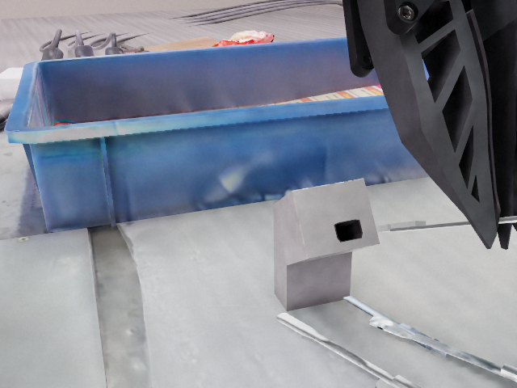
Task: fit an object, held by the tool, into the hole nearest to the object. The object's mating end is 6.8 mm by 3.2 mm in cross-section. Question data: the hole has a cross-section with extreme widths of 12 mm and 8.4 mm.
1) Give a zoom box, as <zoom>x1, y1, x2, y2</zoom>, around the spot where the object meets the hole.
<zoom>320, 190, 440, 310</zoom>
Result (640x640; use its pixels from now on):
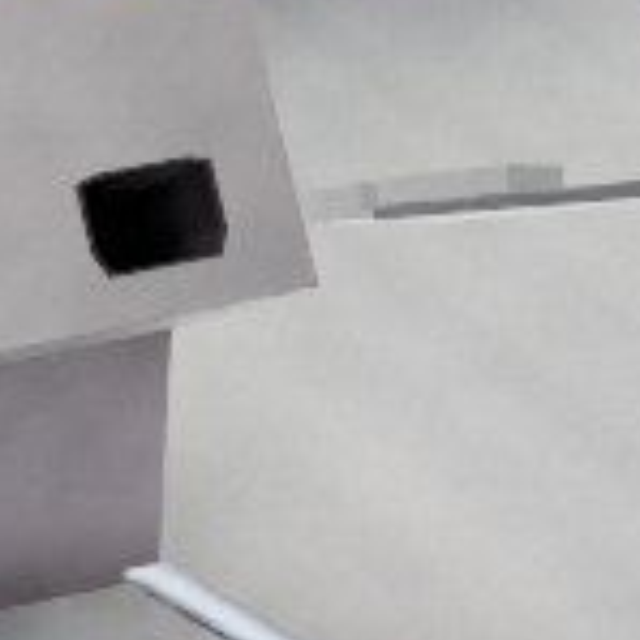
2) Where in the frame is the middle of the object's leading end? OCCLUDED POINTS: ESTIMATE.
[333, 207]
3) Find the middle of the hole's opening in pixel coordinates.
[153, 215]
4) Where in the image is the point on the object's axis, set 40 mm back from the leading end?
[605, 180]
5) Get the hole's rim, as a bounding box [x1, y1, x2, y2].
[81, 162, 220, 271]
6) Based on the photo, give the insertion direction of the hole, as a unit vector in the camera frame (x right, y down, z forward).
[-0.22, 0.20, 0.96]
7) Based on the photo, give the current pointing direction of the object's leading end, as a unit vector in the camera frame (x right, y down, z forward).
[-0.25, 0.10, 0.96]
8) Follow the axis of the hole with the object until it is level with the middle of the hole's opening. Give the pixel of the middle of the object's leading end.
[203, 250]
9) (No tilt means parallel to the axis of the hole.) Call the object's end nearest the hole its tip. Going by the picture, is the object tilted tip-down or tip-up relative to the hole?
tip-up
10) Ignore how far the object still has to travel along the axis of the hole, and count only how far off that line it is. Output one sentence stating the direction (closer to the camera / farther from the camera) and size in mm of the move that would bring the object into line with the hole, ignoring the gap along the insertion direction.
Move it 3.3 mm closer to the camera.
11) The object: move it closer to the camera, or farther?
Closer
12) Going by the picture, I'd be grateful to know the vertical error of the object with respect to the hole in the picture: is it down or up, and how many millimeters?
Down, 4.4 mm
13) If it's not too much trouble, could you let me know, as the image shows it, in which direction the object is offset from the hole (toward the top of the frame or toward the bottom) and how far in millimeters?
Toward the bottom of the frame, 4.4 mm
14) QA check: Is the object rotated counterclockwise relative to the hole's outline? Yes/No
No
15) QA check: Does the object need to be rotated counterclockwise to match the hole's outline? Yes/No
Yes
